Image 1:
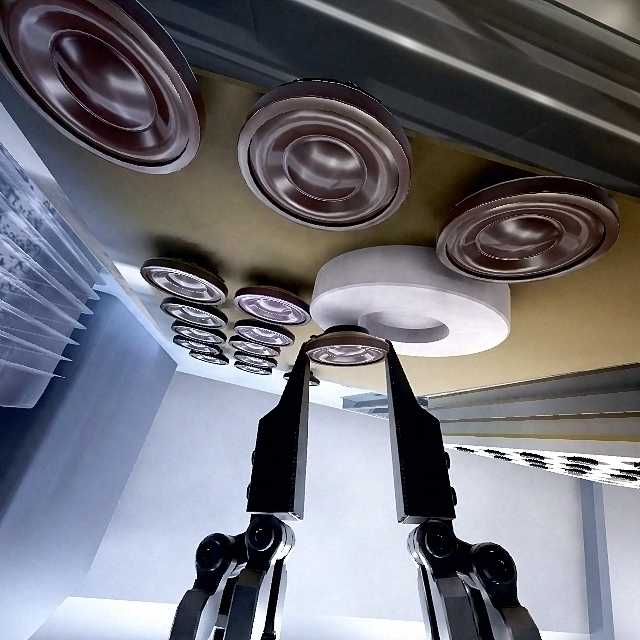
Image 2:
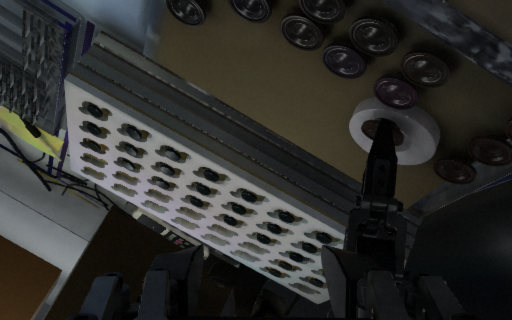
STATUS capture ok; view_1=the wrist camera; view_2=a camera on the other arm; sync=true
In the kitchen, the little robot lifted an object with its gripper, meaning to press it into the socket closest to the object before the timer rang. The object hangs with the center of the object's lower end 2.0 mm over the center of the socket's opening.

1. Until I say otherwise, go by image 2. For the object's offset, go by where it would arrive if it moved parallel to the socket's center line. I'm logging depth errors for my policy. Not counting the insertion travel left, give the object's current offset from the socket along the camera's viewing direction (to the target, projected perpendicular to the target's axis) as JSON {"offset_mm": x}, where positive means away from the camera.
{"offset_mm": -20}
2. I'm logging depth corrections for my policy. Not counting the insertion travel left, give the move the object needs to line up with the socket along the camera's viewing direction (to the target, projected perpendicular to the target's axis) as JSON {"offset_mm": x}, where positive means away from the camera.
{"offset_mm": 20}
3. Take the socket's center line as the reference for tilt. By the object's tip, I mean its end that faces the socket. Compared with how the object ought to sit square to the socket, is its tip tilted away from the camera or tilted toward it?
Toward it
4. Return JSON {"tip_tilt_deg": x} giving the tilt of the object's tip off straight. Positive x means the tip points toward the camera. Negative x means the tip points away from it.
{"tip_tilt_deg": 10}
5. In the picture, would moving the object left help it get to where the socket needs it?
No
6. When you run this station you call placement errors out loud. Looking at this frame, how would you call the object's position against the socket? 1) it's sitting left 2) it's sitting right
1
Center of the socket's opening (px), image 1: [401, 328]
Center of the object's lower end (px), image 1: [346, 331]
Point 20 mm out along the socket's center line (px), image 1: [395, 382]
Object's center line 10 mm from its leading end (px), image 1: [346, 356]
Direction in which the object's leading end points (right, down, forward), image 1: [0.01, -0.93, 0.36]
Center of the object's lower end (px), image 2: [386, 123]
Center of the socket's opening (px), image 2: [390, 138]
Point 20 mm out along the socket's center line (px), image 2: [382, 159]
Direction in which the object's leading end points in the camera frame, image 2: [0.41, -0.87, 0.28]
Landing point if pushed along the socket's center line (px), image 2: [387, 121]
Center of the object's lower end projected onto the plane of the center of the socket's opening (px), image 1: [347, 326]
